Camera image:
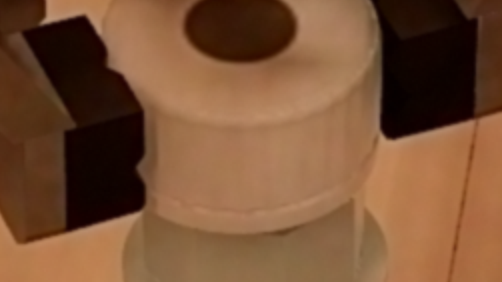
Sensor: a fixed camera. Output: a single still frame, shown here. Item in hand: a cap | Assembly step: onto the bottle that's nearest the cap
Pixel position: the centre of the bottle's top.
[252, 158]
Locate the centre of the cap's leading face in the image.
[240, 142]
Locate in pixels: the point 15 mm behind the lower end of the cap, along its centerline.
[240, 42]
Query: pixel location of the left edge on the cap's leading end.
[101, 143]
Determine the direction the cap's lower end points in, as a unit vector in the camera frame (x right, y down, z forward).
[0.02, 0.74, 0.67]
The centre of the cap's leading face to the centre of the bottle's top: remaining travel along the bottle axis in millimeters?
3 mm
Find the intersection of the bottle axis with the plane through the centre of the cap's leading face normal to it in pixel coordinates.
[252, 137]
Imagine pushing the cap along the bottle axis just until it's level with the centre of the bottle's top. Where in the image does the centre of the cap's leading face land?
[241, 163]
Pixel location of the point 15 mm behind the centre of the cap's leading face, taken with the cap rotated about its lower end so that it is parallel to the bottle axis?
[238, 43]
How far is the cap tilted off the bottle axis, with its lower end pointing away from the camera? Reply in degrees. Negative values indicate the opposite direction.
-1
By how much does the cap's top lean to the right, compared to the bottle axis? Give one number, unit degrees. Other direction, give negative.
1
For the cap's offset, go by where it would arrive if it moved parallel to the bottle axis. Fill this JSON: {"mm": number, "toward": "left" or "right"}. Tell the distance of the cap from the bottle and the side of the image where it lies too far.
{"mm": 1, "toward": "left"}
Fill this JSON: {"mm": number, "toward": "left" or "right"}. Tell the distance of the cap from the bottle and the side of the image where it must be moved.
{"mm": 1, "toward": "right"}
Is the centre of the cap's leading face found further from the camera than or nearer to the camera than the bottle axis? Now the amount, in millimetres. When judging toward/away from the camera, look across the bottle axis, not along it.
Nearer, 1 mm
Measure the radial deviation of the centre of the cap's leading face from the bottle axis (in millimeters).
2 mm
